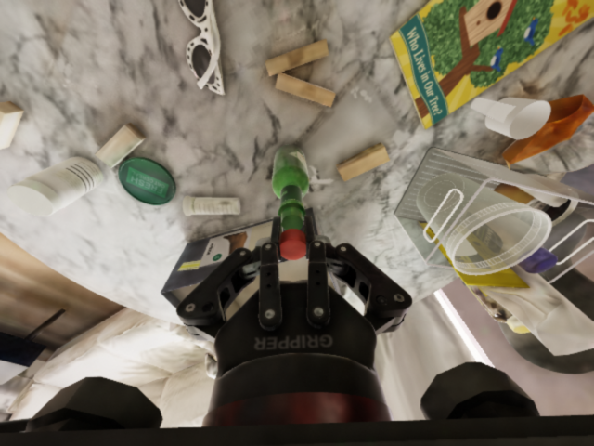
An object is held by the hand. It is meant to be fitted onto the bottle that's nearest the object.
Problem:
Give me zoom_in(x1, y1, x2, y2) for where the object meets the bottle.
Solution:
zoom_in(240, 190, 340, 290)
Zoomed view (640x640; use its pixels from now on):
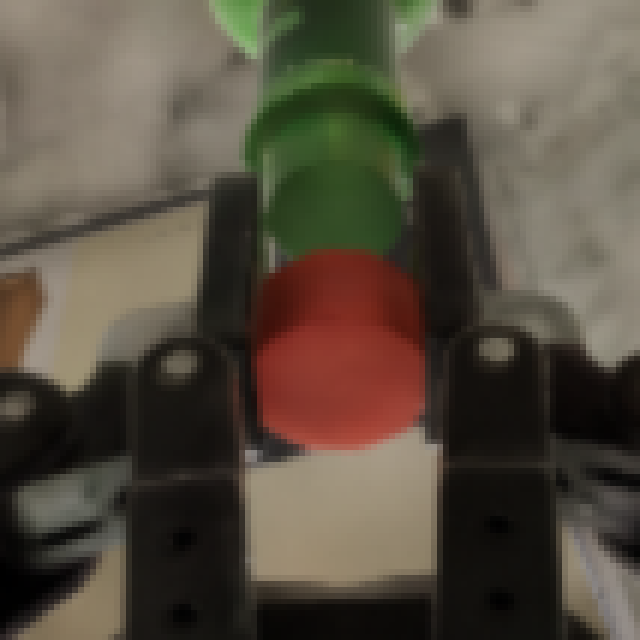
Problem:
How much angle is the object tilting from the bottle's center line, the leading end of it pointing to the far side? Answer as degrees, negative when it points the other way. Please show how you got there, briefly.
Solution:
Leading end at [339, 317]
10 mm back along its center line: [340, 365]
If it were straight, that would be at [340, 367]
The difference has a component of 2.8 px to the near side
At about 5.66 px/mm, that's 2.8 / 5.66 = 0.5 mm
Its rear end leans asin(0.5 / 10) = 3° that way, so its leading end points to the far side
Answer: 3
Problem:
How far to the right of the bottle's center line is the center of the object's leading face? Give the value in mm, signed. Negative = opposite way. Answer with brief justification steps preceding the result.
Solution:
Leading end at [339, 317], bottle at [334, 218]
Gap along the axis ≈ 21.8 mm
Pushed straight on, it lands at [336, 221]
Its miss has a component of 2.2 px right
Scale that way ≈ 6.79 px/mm
Offset = 2.2 / 6.79 = 0.3 mm
Answer: 0.3
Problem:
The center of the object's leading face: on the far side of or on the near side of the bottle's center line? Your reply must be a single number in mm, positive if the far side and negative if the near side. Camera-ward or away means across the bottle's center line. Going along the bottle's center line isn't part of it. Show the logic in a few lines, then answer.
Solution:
Leading end at [339, 317], bottle at [334, 218]
Gap along the axis ≈ 21.8 mm
Pushed straight on, it lands at [336, 221]
Its miss has a component of 3.4 px to the far side
Scale that way ≈ 5.38 px/mm
Offset = 3.4 / 5.38 = 0.6 mm
Answer: 0.6
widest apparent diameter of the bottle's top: 137 px
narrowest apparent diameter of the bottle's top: 109 px
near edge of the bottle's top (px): [332, 160]
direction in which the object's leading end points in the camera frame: [-0.03, -0.55, 0.83]
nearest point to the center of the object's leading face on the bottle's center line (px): [336, 314]
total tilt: 3 degrees
